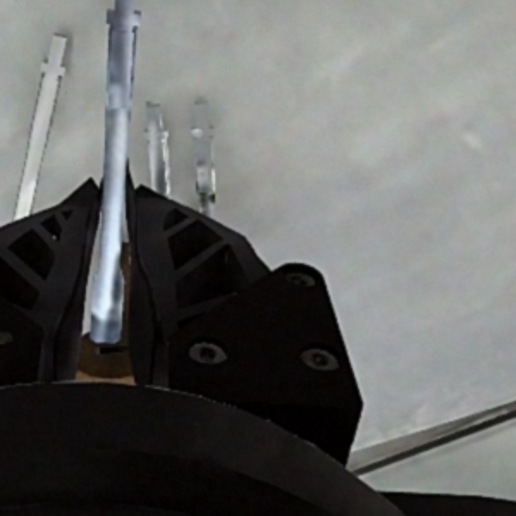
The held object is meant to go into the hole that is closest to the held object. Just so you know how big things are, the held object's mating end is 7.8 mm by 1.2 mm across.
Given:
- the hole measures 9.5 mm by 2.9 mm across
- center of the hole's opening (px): (117, 349)
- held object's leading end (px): (104, 342)
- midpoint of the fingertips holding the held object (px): (114, 176)
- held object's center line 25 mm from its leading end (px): (109, 260)
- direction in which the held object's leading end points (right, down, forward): [-0.06, 0.85, 0.53]
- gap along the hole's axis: 2.7 mm
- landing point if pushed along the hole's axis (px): (106, 351)
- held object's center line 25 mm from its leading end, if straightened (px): (93, 256)
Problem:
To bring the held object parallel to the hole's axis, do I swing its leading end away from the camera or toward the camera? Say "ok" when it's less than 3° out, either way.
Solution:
toward
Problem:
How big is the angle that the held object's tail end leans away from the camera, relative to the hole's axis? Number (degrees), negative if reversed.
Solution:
-6
